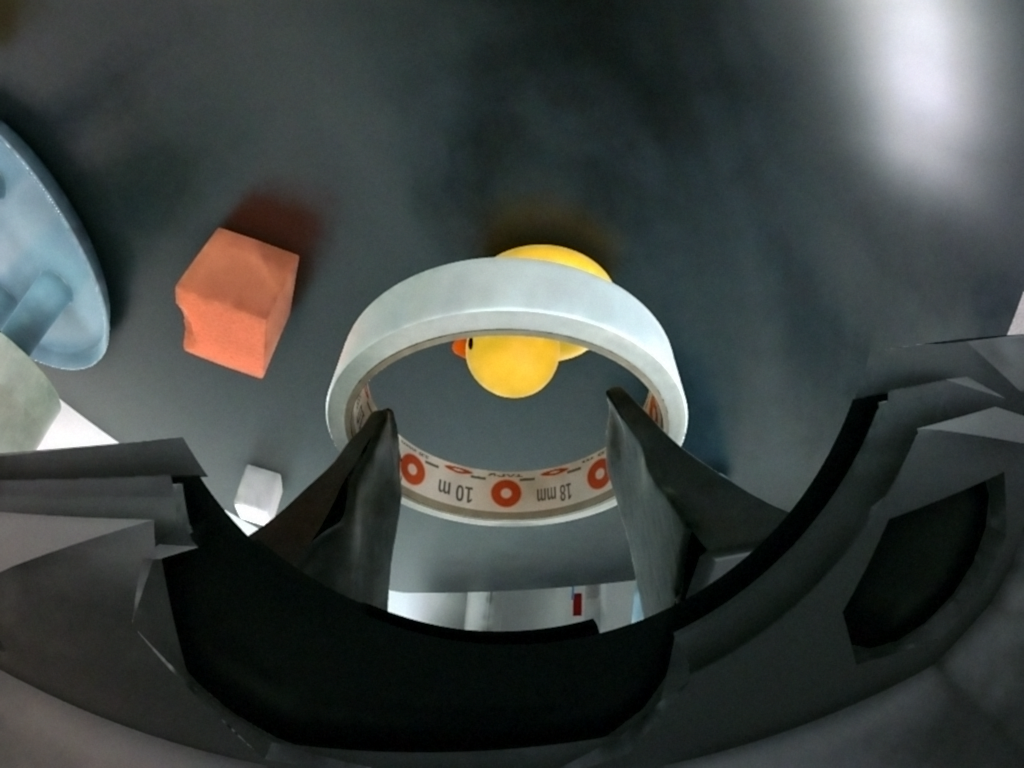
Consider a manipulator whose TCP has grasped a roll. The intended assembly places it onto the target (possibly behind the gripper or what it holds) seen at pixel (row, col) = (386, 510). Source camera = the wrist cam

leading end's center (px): (507, 395)
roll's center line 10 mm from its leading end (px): (506, 425)
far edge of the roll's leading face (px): (501, 480)
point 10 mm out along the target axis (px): (507, 415)
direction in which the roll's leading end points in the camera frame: [0.02, -0.74, 0.67]
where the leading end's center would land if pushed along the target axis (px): (509, 373)
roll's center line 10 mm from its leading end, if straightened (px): (505, 426)

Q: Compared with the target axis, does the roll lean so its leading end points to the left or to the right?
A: left

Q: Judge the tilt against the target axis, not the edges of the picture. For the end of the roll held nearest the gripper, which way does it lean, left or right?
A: right

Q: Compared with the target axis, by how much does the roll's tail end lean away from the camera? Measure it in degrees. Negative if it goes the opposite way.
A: -5

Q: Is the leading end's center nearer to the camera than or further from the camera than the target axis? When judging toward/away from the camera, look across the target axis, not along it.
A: nearer
